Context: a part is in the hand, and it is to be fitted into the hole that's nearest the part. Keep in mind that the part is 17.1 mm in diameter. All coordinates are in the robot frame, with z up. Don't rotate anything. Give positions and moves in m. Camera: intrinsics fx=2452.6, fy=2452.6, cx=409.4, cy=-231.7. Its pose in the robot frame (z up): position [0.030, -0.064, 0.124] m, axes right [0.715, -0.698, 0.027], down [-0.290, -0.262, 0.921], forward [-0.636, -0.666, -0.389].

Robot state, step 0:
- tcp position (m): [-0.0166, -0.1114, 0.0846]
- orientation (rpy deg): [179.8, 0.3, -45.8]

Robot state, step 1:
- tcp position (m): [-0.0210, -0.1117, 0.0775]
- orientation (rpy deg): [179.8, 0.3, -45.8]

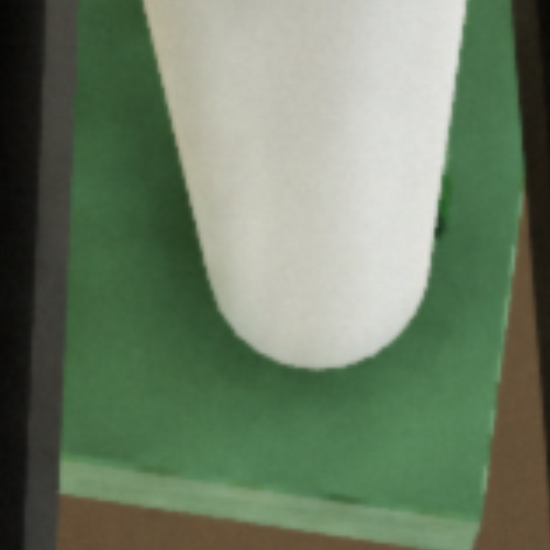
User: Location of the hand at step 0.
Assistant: [-0.0166, -0.1114, 0.0846]

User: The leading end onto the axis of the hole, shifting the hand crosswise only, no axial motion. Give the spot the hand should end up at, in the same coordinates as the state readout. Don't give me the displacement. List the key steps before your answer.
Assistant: Now at [-0.0210, -0.1117, 0.0775]
Move by [0.0011, -0.0011, -0.0068]
x: -0.0210 + 0.0011 = -0.0199
y: -0.1117 - 0.0011 = -0.1128
z: 0.0775 - 0.0068 = 0.0707
Answer: [-0.0199, -0.1128, 0.0707]

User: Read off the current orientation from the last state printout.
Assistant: [179.8, 0.3, -45.8]
